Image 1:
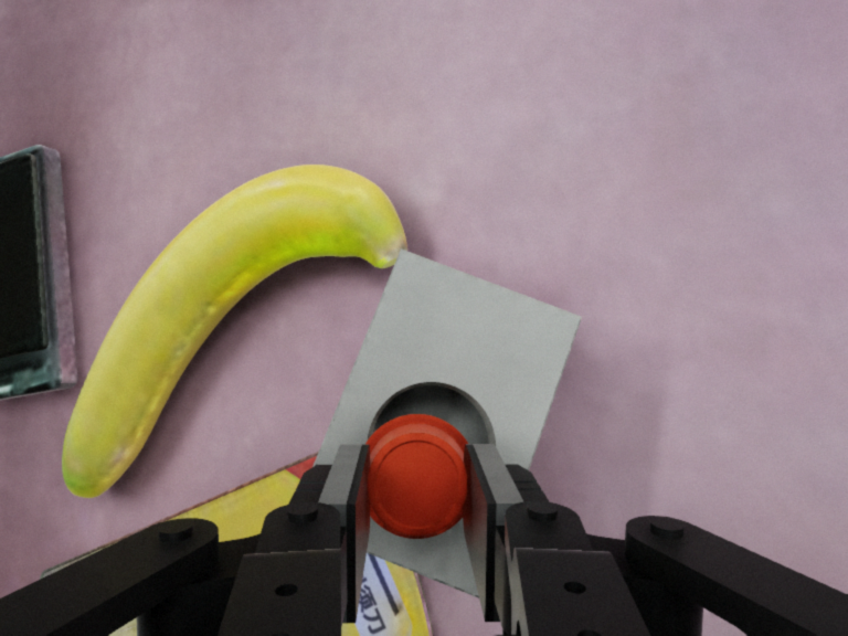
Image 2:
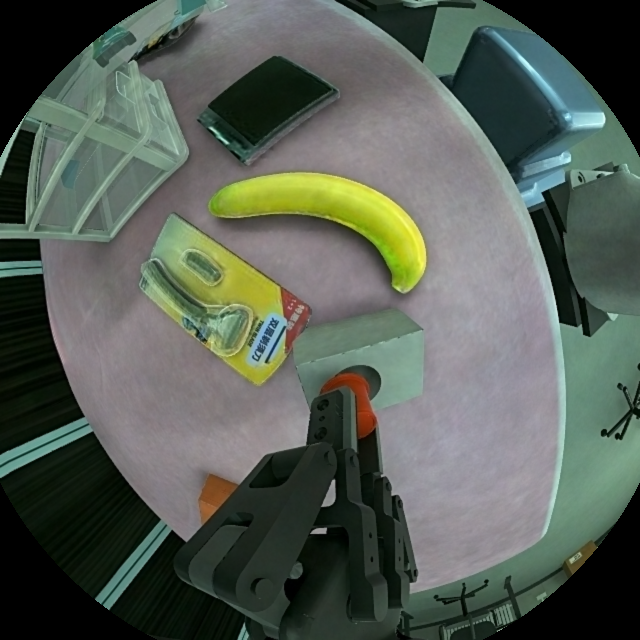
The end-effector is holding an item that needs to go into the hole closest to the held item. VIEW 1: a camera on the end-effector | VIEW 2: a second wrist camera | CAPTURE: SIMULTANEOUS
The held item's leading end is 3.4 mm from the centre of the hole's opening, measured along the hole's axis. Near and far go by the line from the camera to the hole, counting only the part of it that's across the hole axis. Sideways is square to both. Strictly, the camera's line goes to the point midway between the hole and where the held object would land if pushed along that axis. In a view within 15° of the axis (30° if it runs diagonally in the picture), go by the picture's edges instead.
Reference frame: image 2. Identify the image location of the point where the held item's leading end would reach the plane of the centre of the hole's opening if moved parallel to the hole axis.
[342, 390]
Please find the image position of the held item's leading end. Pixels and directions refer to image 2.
[344, 393]
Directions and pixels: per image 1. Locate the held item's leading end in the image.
[417, 474]
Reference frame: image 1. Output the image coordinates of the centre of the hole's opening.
[431, 446]
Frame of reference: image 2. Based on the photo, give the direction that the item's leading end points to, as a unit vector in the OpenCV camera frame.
[-0.17, -0.38, 0.91]
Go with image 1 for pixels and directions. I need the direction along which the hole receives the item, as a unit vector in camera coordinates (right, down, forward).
[-0.01, 0.16, 0.99]
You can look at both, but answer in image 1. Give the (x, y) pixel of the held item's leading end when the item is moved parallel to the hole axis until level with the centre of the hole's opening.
[417, 473]
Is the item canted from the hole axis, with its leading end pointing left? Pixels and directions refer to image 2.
Yes
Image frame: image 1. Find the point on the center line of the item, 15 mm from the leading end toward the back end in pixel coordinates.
[417, 479]
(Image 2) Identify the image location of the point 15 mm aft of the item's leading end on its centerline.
[350, 410]
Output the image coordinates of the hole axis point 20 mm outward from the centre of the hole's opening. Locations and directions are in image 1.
[433, 451]
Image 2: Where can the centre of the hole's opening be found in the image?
[355, 388]
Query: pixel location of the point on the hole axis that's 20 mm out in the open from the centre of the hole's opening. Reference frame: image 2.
[364, 409]
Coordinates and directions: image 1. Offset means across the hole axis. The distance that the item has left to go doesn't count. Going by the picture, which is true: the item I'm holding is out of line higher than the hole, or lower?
lower
